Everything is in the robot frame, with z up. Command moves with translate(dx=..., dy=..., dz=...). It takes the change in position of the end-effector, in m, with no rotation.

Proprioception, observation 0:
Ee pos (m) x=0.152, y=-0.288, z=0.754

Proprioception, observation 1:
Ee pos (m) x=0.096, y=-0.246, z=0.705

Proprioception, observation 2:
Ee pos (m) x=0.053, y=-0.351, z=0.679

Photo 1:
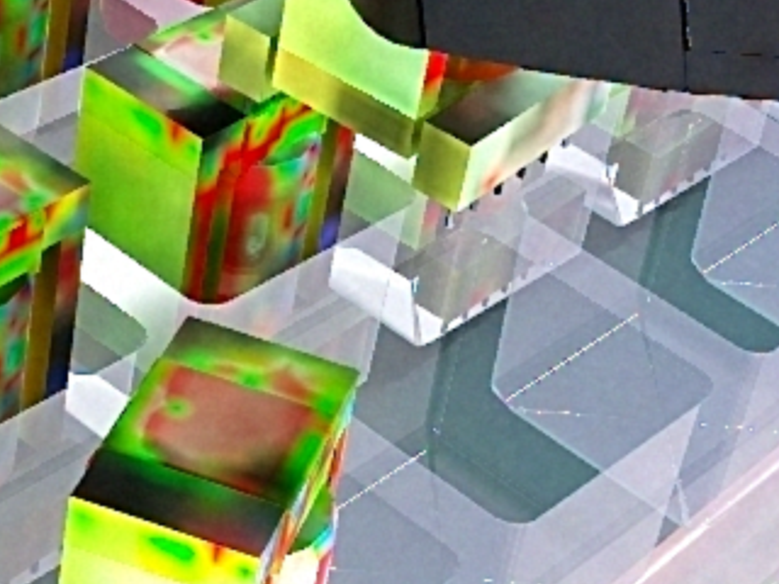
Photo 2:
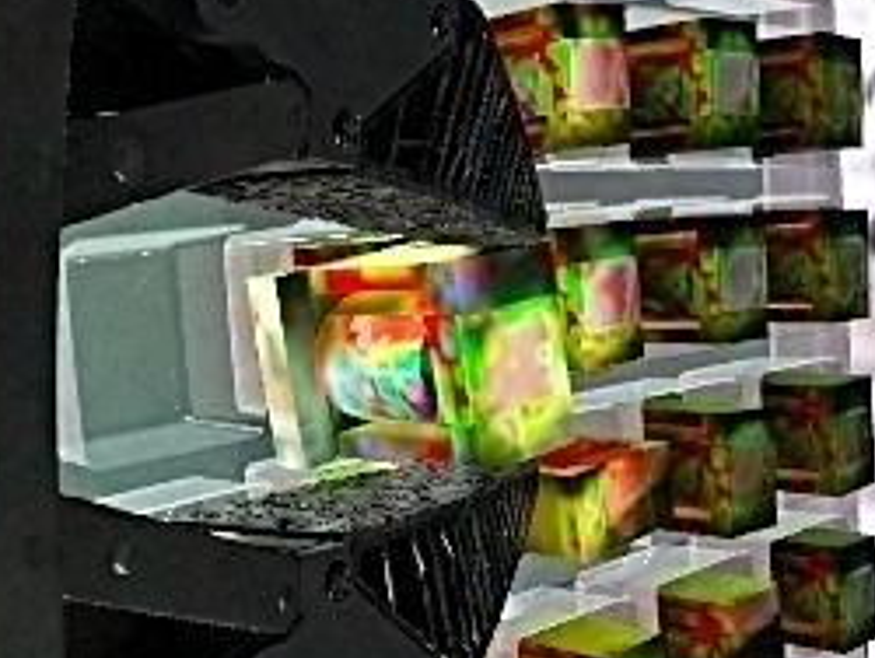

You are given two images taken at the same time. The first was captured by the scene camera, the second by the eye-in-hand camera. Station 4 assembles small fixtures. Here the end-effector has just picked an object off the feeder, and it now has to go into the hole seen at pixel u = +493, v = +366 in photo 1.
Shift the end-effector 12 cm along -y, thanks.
translate(dx=0.000, dy=-0.120, dz=0.000)

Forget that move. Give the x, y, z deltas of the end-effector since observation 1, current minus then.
x=-0.043, y=-0.105, z=-0.026

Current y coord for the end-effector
-0.351

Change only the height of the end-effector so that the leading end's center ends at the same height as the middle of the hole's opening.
translate(dx=0.000, dy=0.000, dz=-0.021)
